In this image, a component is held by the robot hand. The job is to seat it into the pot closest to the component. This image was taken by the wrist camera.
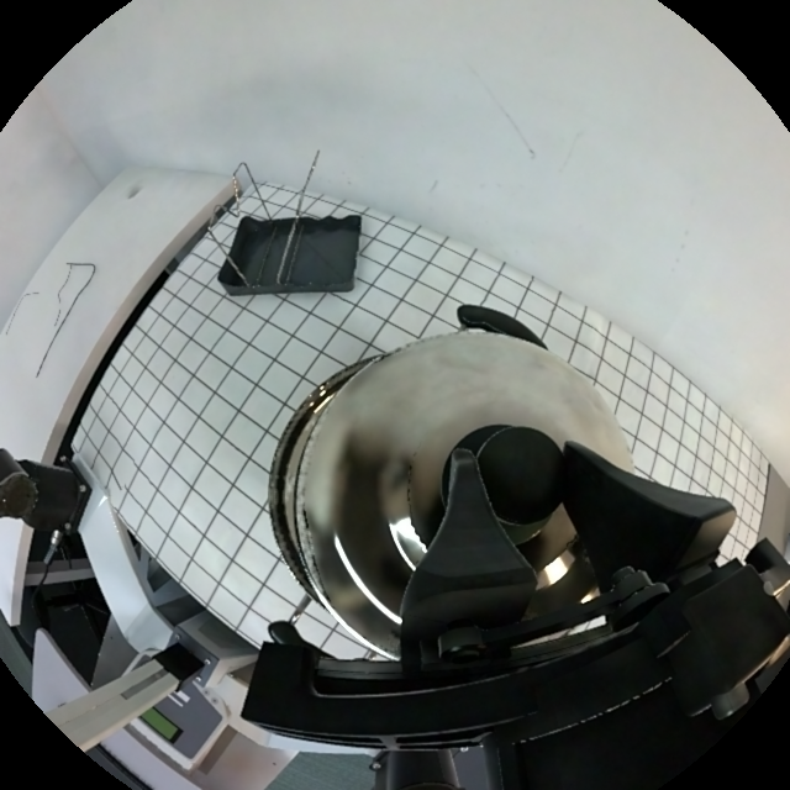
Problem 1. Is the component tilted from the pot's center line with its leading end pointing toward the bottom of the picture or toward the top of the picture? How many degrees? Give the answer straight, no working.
6° down
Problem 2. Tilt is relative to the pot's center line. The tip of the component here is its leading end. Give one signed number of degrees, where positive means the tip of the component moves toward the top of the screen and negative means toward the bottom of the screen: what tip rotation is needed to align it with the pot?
6
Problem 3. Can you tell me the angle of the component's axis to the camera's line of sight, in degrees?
14
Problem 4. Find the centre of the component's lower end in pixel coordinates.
(478, 497)
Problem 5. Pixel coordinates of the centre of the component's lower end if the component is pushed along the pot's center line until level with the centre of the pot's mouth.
(461, 497)
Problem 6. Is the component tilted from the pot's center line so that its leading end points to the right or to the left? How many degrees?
1° right
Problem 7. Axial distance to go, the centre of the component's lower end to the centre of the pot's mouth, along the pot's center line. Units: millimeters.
Can't tell exactly from nearly end-on: probably 39 to 64 mm. A side view would settle it.
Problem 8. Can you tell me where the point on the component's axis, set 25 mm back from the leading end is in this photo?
(489, 493)
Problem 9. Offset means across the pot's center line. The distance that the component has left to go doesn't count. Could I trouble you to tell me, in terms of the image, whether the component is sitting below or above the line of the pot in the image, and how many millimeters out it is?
Below, 3 mm
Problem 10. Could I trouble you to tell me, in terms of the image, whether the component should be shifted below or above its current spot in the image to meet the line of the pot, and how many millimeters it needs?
Above, 3 mm
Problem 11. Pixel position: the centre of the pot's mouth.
(420, 495)
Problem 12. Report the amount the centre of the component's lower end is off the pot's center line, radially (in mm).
30
